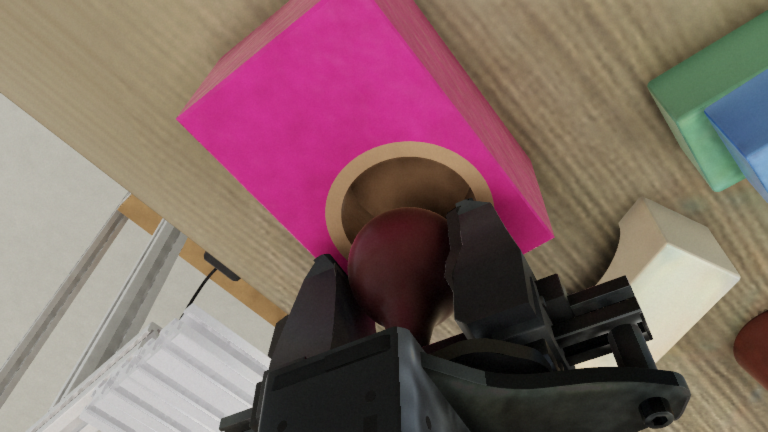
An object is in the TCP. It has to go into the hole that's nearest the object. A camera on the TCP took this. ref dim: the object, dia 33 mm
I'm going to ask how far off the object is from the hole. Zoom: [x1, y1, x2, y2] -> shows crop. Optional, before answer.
[260, 90, 540, 370]
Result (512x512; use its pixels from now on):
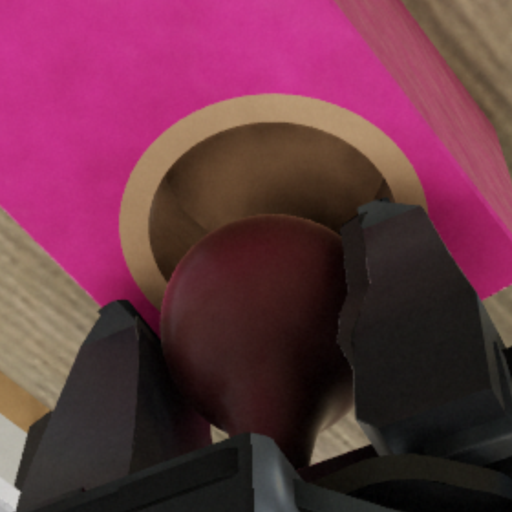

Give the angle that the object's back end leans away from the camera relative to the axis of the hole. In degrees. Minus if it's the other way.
-0.8

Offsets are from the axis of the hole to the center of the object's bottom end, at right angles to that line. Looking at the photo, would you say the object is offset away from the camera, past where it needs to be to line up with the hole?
Yes

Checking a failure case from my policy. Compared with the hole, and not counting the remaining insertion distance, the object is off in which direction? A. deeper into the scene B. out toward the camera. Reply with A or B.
A

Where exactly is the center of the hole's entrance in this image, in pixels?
x=273, y=233

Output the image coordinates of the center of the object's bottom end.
x=272, y=291

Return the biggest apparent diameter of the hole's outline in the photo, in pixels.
250 px

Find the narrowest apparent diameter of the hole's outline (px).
209 px

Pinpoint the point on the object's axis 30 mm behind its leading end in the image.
x=272, y=421

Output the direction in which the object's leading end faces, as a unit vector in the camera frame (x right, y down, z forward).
[0.03, -0.53, 0.85]

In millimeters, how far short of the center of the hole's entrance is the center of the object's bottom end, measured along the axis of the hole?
3 mm

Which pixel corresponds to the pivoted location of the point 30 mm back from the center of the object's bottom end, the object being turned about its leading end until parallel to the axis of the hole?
x=270, y=424

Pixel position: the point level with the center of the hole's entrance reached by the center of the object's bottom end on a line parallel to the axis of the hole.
x=272, y=280
